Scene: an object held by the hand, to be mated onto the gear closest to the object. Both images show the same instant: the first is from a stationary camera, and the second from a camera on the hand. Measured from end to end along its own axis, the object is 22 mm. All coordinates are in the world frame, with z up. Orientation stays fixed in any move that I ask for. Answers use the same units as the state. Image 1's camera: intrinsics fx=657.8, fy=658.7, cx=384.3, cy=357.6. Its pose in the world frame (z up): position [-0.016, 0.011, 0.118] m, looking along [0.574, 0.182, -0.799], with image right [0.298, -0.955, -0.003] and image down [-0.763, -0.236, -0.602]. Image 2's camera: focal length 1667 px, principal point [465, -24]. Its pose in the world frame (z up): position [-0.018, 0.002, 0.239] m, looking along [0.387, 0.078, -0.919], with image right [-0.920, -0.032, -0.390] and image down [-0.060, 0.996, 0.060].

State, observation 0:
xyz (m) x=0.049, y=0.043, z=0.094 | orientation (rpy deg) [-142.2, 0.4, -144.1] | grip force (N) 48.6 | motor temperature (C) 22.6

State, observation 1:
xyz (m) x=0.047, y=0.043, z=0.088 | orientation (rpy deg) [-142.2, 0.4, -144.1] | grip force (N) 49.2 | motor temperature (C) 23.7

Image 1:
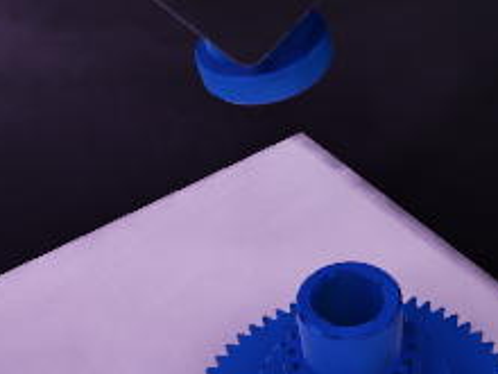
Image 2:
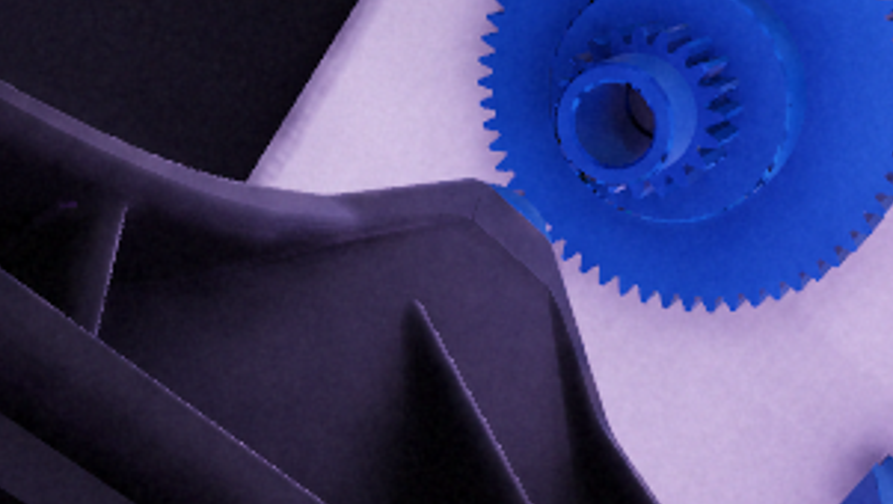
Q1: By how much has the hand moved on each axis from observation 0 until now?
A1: x=-0.002, y=0.000, z=-0.006

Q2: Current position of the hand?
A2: x=0.047, y=0.043, z=0.088

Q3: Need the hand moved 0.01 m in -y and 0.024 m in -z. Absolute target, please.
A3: x=0.047, y=0.033, z=0.064

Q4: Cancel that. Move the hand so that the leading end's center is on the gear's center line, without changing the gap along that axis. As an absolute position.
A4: x=0.044, y=0.034, z=0.088
